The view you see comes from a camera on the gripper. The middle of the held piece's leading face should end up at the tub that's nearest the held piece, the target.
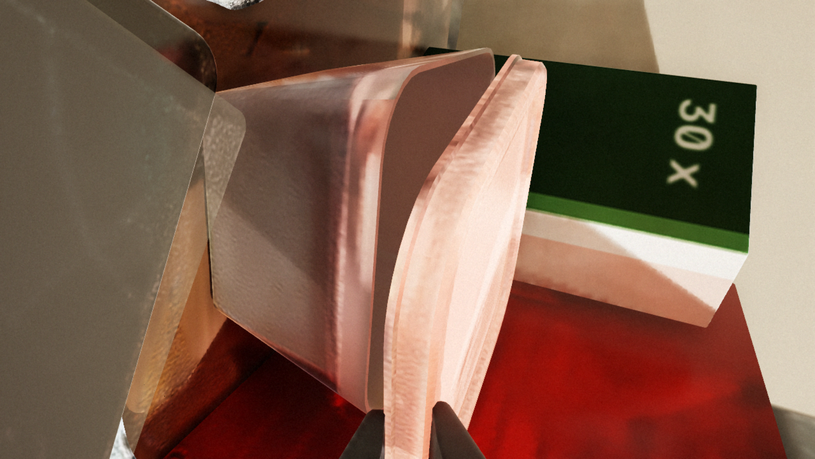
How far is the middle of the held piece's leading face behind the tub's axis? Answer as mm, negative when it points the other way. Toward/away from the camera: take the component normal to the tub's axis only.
-16.1

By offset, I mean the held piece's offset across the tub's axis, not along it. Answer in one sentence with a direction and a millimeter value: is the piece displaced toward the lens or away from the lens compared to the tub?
It is displaced 16.1 mm toward the lens.

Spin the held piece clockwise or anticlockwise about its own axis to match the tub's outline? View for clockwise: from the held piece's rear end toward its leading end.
Clockwise

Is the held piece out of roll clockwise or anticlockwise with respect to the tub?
Anticlockwise

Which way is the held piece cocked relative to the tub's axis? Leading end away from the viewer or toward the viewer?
Toward

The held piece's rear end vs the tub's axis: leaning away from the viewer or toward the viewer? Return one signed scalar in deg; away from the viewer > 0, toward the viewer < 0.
2
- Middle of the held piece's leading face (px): (459,282)
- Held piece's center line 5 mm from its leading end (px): (477,287)
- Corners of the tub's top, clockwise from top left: (385,72), (501,42), (466,285), (360,448)
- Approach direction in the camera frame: [-0.93, -0.22, 0.31]
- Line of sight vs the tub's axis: 75°
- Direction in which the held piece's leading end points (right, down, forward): [-0.94, -0.22, 0.27]
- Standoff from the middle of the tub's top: 14.0 mm
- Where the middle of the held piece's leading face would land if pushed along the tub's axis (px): (412,270)
